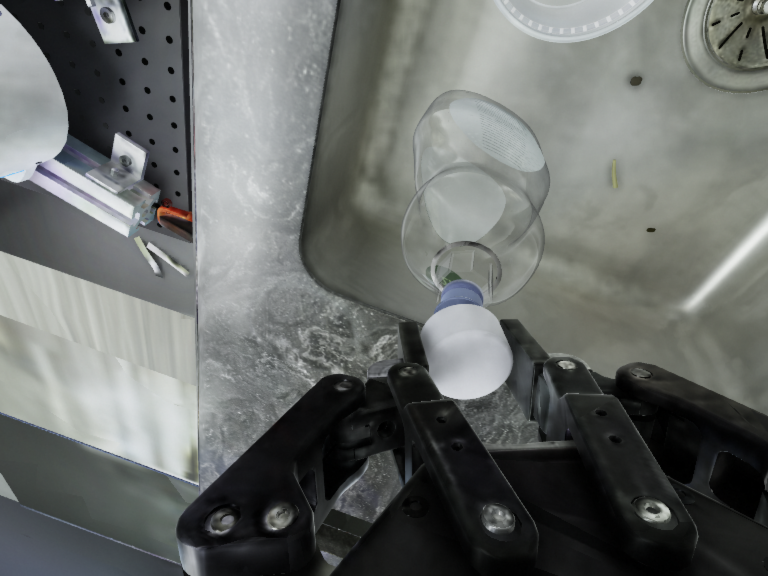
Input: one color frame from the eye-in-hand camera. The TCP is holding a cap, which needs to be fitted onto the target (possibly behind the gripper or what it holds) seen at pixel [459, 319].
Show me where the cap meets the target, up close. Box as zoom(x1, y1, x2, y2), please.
zoom(370, 280, 510, 420)
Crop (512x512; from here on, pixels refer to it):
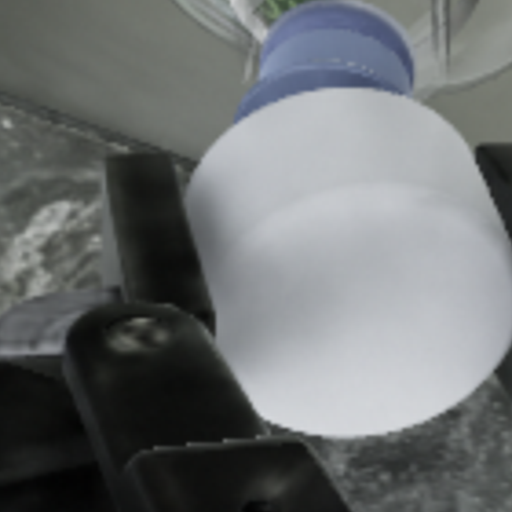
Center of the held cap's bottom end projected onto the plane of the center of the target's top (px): (334, 175)
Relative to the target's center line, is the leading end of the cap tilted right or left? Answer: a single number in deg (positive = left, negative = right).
15
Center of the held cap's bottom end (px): (330, 213)
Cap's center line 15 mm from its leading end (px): (359, 305)
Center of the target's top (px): (327, 143)
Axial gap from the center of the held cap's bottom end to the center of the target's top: 0.0063 m
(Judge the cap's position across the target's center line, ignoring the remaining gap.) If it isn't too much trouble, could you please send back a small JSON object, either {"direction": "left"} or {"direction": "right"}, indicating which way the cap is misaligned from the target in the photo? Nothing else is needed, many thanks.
{"direction": "right"}
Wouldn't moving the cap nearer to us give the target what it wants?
Yes
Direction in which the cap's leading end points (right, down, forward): [-0.04, -0.50, 0.87]
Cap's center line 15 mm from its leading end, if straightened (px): (317, 316)
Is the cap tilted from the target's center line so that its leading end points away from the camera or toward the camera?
Away
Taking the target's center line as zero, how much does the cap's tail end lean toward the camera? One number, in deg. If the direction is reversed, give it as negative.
7
